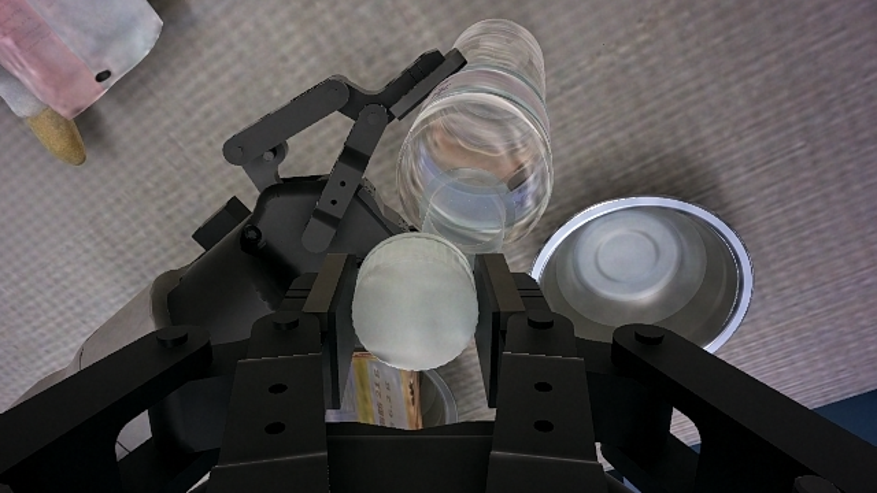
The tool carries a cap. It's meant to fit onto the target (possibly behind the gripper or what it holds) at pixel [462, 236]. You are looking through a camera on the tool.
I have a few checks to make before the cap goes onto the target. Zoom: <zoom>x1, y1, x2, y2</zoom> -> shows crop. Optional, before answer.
<zoom>250, 70, 540, 360</zoom>
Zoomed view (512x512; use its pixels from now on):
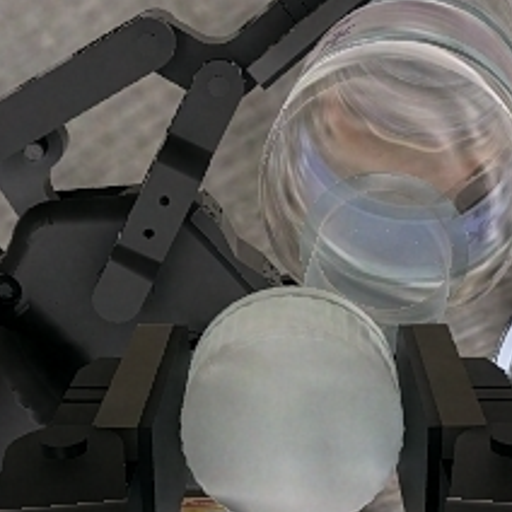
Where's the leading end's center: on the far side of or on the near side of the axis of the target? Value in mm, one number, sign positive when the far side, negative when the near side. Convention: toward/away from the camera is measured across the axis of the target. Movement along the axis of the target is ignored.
-0.7
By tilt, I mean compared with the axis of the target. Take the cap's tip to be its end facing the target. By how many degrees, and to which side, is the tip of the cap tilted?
5° to the left
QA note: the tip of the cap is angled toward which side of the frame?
Left
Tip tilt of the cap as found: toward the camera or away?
As found, the tip is tilted 12° away from the camera.
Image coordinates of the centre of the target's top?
(375, 293)
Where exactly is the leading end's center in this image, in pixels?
(293, 386)
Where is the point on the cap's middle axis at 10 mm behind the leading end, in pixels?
(291, 415)
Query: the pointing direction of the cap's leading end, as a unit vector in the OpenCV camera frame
[-0.01, -0.33, 0.94]
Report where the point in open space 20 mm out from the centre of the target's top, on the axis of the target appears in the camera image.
(363, 354)
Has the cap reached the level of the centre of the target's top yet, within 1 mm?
no
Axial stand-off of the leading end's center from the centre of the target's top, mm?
33.8 mm
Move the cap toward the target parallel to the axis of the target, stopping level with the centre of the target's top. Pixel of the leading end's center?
(323, 278)
